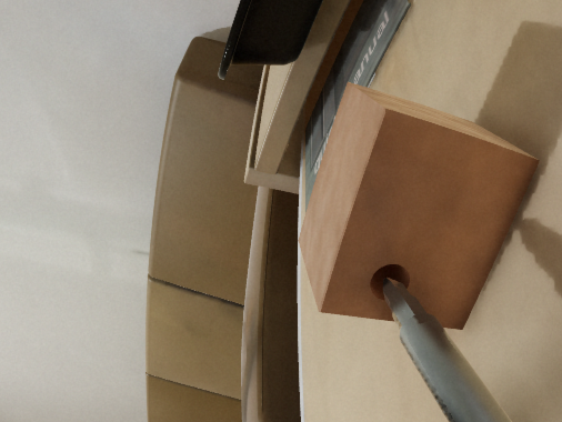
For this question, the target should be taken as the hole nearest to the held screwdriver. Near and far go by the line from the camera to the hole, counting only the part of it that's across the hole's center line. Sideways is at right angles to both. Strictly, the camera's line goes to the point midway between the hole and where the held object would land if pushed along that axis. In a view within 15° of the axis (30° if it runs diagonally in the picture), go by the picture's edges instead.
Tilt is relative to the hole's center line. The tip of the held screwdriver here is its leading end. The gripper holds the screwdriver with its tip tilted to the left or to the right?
The tip is tilted to the left.
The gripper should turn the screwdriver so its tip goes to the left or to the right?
So the tip goes to the right.
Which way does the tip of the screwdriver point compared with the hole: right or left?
Left
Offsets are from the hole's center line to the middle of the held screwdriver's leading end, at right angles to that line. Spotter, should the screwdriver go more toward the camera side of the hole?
No
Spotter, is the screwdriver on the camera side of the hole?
Yes
